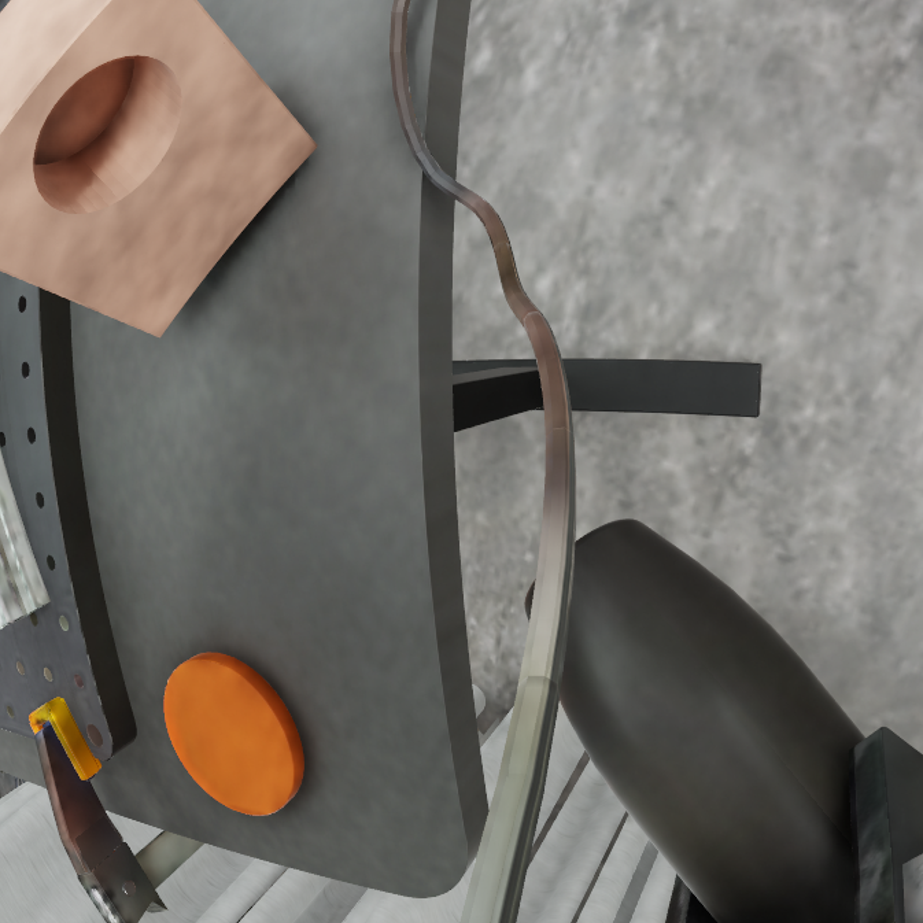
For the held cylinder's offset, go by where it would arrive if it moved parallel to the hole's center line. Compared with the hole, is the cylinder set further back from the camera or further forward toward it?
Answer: Further back
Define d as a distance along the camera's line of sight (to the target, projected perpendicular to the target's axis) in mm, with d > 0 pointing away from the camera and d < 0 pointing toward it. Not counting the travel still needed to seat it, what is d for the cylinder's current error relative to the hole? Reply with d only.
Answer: 0.9
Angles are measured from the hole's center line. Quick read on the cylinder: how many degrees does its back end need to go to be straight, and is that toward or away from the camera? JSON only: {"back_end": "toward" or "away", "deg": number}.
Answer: {"back_end": "away", "deg": 12}
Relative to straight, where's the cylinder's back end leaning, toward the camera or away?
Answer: It's leaning toward the camera.
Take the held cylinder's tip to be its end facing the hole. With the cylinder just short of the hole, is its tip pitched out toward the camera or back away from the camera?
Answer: Back away from the camera
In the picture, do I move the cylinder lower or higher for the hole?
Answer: Move it lower in the picture.
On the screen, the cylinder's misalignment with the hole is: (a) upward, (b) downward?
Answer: (a) upward
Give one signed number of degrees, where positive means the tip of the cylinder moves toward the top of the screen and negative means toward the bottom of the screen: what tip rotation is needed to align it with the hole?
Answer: -12
